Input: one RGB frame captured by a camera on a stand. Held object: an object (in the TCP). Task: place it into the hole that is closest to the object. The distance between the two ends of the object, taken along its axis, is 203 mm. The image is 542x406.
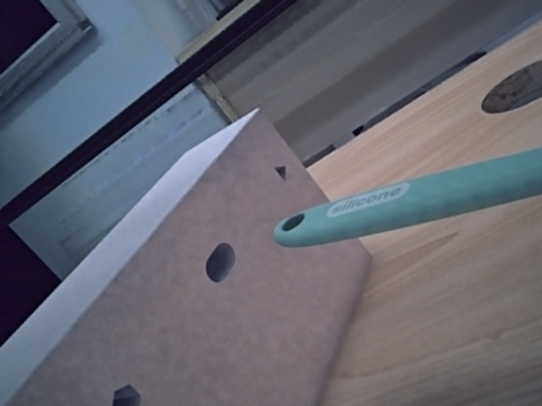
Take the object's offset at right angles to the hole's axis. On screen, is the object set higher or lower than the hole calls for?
higher

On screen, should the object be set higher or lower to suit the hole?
lower

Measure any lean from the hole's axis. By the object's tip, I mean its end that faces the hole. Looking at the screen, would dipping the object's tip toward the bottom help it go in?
Yes

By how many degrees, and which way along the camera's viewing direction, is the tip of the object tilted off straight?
2.0° toward the camera

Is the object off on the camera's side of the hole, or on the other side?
the camera's side

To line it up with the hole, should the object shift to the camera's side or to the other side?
the other side
